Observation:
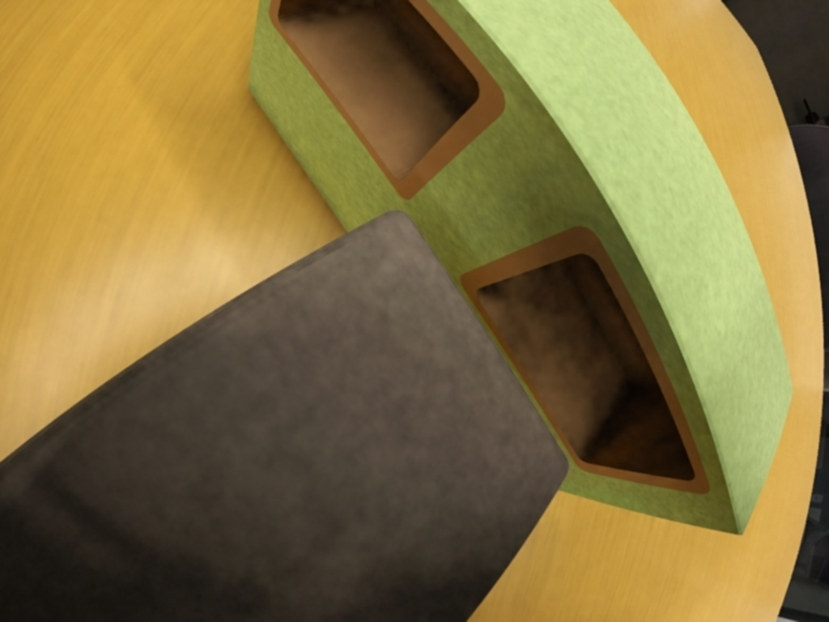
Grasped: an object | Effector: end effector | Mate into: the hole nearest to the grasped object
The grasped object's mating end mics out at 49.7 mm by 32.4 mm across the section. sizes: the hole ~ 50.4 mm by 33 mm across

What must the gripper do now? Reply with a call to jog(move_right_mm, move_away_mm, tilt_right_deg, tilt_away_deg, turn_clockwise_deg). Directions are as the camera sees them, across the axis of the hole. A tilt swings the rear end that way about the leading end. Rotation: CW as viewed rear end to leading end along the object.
jog(22.2, 1.0, -5, 12, 0)

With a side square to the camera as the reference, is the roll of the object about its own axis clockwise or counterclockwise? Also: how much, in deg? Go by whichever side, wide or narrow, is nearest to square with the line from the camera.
Clockwise, 17 degrees

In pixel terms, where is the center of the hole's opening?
(587, 385)

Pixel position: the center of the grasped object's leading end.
(439, 363)

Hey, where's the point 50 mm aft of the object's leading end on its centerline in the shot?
(204, 577)

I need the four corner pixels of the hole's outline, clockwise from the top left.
(472, 290), (590, 249), (697, 482), (580, 461)

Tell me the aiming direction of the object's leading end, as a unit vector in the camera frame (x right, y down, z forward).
[0.63, -0.51, 0.59]

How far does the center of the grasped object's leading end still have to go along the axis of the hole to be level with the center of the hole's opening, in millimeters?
18.5 mm

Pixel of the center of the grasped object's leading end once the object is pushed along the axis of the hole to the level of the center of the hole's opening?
(506, 303)
